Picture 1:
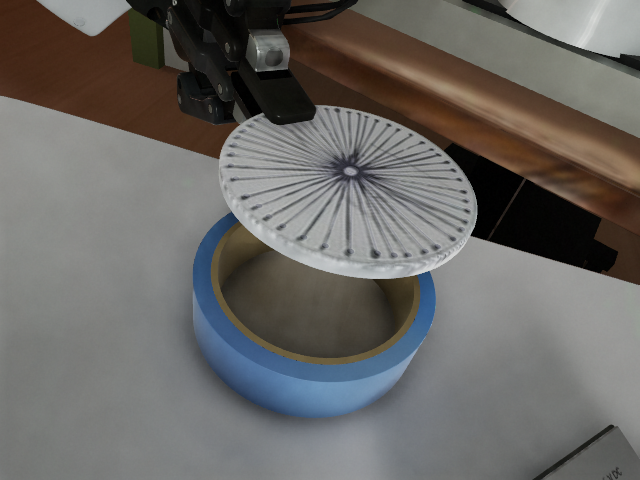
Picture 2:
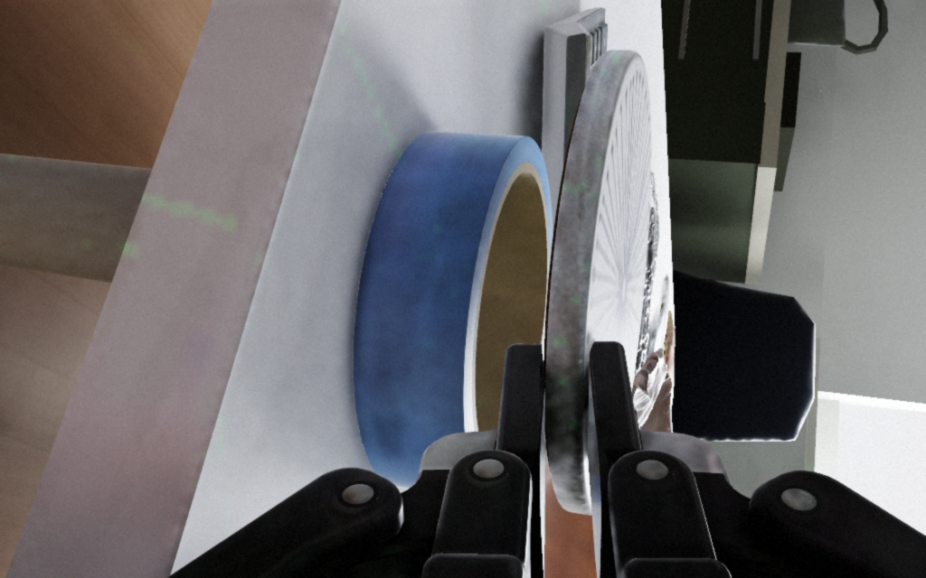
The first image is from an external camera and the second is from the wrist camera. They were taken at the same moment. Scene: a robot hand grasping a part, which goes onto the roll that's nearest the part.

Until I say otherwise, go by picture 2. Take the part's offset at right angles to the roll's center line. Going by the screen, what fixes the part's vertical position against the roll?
Bring it lower

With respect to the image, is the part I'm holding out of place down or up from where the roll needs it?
up

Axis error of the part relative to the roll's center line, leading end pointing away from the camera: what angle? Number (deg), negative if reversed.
0

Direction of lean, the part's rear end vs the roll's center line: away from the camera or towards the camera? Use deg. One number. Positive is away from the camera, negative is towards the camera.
0

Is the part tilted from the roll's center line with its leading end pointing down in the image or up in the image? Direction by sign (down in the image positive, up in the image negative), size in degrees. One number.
0

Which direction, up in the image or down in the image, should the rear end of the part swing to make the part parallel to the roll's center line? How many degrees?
0°

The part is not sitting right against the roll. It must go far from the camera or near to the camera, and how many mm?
Far from the camera, by 27.2 mm.

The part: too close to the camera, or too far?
Too close
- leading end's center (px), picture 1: [347, 185]
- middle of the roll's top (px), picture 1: [318, 271]
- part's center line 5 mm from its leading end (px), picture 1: [350, 175]
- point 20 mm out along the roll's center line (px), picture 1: [328, 235]
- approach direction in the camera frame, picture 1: [-0.18, 0.70, 0.69]
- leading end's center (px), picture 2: [589, 282]
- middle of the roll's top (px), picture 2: [516, 318]
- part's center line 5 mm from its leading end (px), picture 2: [611, 284]
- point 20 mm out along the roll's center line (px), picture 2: [590, 326]
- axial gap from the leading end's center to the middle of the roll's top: 22.6 mm
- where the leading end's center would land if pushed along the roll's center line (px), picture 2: [494, 273]
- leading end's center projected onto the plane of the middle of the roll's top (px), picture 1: [336, 225]

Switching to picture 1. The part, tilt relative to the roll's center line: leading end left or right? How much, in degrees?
0°
